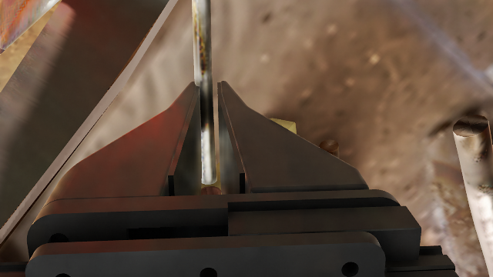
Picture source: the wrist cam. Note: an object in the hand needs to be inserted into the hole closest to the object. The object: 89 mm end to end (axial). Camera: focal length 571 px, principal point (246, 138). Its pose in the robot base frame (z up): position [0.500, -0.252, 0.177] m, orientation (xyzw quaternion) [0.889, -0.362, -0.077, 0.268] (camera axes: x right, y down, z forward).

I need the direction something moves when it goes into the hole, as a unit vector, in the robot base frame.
[-0.58, -0.81, 0.00]
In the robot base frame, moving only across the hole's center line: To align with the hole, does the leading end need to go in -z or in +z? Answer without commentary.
+z
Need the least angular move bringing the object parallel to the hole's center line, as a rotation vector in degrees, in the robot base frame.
[3, -2, 8]
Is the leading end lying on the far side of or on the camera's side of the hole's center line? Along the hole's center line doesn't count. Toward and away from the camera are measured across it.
Far side
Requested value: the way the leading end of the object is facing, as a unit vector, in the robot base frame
[-0.69, -0.72, 0.05]
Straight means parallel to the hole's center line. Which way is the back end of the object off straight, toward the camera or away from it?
Away from the camera, by 2°.
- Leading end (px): (208, 179)
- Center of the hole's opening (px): (209, 193)
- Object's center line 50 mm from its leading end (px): (202, 27)
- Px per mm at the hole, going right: 3.2
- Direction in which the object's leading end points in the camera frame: [0.00, 0.87, 0.49]
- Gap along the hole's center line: 1.4 mm
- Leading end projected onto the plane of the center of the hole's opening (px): (208, 183)
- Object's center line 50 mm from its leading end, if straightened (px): (176, 33)
